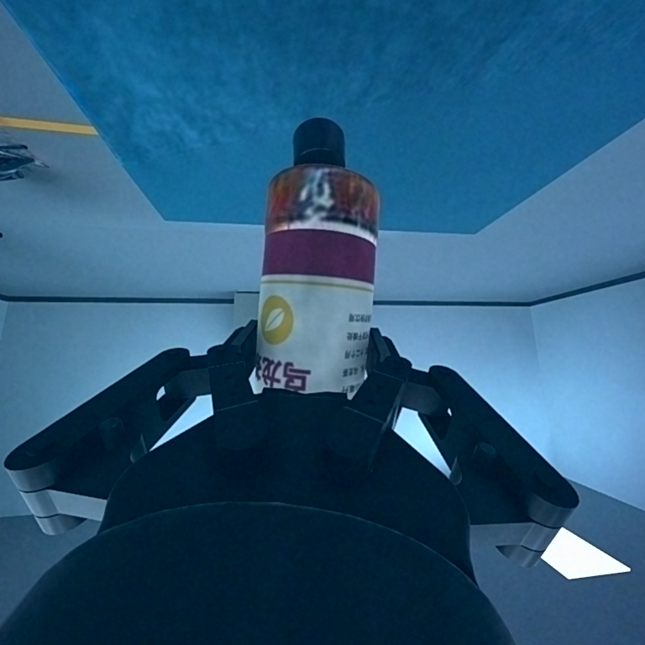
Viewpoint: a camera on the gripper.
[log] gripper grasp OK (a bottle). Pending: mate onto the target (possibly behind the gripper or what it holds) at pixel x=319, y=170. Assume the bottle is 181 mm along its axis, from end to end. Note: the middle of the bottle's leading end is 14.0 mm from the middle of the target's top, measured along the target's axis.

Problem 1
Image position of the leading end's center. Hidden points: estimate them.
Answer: (323, 191)
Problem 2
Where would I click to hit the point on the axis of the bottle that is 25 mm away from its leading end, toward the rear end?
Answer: (320, 235)
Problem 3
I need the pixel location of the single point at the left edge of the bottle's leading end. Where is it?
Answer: (272, 187)
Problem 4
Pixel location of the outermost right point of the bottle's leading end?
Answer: (375, 195)
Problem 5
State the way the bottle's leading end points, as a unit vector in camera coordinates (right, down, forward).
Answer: [0.08, -0.99, -0.06]
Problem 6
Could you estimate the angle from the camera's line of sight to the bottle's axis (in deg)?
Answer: 66
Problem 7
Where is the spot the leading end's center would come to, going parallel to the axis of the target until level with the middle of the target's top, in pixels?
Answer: (323, 169)
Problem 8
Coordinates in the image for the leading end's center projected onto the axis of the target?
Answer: (319, 191)
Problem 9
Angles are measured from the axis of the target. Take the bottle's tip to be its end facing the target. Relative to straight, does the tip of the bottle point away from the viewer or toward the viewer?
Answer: toward
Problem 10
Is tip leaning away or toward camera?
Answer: toward
